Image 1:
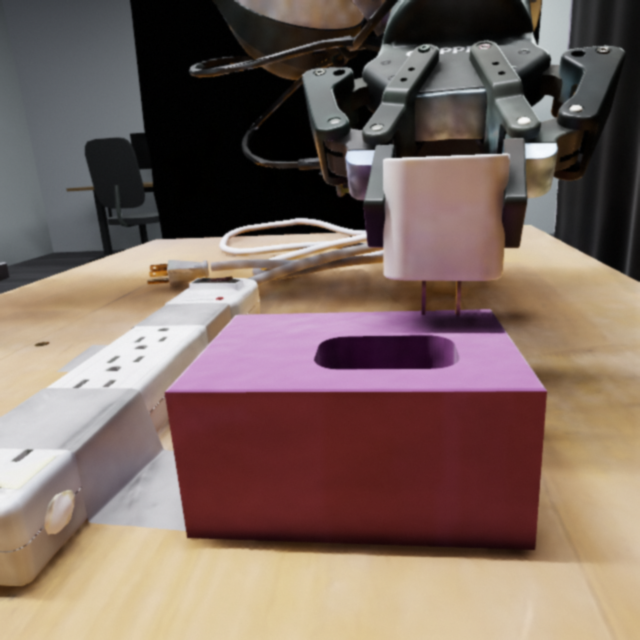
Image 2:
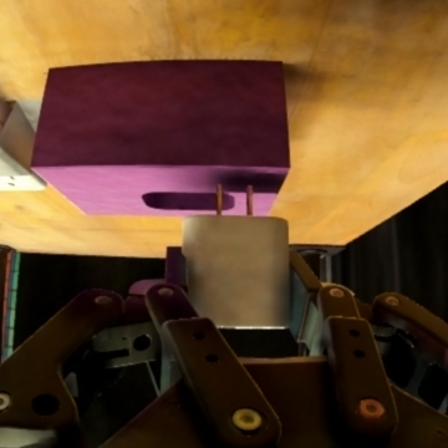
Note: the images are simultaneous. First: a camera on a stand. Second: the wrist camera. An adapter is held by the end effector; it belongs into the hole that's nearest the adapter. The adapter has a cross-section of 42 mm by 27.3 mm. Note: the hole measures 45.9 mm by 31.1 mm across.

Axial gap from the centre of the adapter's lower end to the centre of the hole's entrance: 2.4 mm
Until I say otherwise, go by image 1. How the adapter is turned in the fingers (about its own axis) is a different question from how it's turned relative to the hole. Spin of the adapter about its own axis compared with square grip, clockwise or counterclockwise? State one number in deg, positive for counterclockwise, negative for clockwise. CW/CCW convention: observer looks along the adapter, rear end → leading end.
+3
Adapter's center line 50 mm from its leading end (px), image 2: (233, 308)
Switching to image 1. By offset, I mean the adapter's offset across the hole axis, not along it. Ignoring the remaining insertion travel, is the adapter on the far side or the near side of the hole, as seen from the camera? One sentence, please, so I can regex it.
It is on the far side.
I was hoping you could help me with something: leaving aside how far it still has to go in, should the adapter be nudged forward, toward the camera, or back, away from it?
forward
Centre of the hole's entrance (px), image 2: (189, 201)
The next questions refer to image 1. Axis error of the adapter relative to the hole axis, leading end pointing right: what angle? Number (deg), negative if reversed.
-1
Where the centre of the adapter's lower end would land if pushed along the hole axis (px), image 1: (440, 320)
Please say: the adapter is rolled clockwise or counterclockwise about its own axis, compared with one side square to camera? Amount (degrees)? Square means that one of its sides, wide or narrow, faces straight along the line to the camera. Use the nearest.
Counterclockwise, 1°
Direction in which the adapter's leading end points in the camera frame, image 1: [0.04, 0.96, 0.29]
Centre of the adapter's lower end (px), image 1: (440, 314)
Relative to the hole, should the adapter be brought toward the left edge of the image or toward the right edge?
It should be brought toward the left edge.
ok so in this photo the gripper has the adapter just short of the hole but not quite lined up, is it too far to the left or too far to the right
too far to the right
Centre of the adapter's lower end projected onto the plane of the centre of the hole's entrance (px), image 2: (234, 180)
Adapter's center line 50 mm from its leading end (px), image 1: (444, 178)
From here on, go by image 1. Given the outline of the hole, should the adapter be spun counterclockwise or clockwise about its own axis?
Counterclockwise
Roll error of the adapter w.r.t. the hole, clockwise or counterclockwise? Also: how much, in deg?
Clockwise, 5°
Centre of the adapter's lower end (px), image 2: (234, 185)
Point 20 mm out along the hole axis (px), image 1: (384, 291)
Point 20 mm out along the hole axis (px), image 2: (187, 241)
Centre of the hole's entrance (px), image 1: (385, 351)
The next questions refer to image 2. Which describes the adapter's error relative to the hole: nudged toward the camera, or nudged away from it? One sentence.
It's nudged toward the camera.
